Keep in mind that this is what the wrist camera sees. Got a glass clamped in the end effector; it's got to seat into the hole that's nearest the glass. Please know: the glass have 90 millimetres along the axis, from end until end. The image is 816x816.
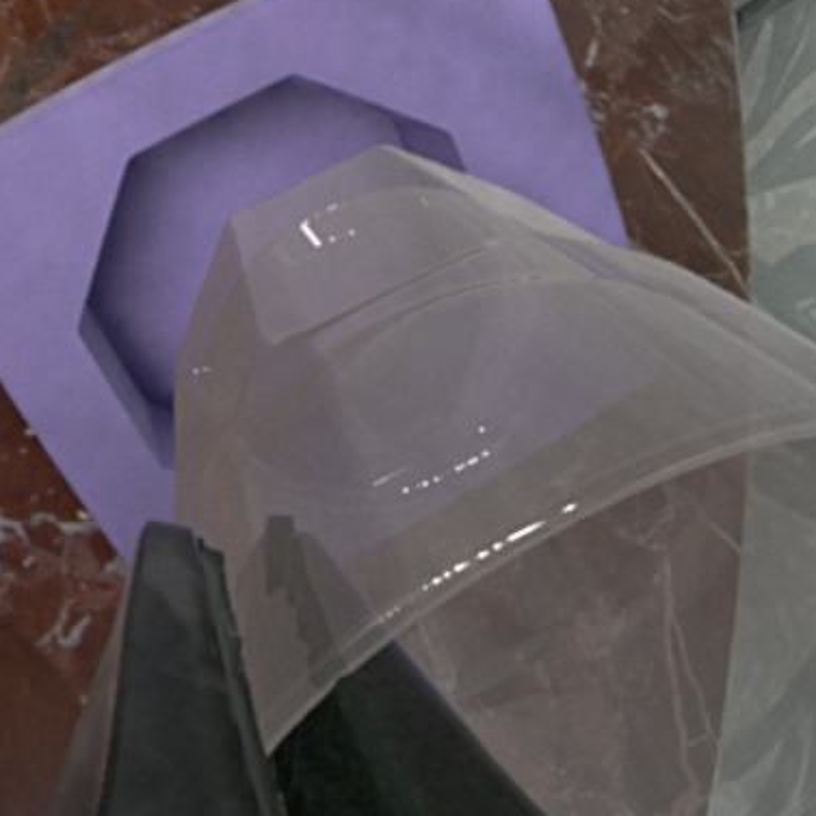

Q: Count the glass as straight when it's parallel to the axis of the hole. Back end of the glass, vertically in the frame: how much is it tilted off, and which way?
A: 9°, down

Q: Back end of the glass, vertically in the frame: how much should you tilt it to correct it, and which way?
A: 9°, up

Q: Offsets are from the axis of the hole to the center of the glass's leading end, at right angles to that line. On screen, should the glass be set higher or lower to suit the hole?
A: higher

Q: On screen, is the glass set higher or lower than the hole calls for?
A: lower
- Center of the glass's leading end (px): [372, 333]
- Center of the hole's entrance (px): [303, 301]
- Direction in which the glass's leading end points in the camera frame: [-0.23, -0.51, 0.83]
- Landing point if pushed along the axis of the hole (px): [362, 324]
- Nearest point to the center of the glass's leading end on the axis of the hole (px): [312, 310]
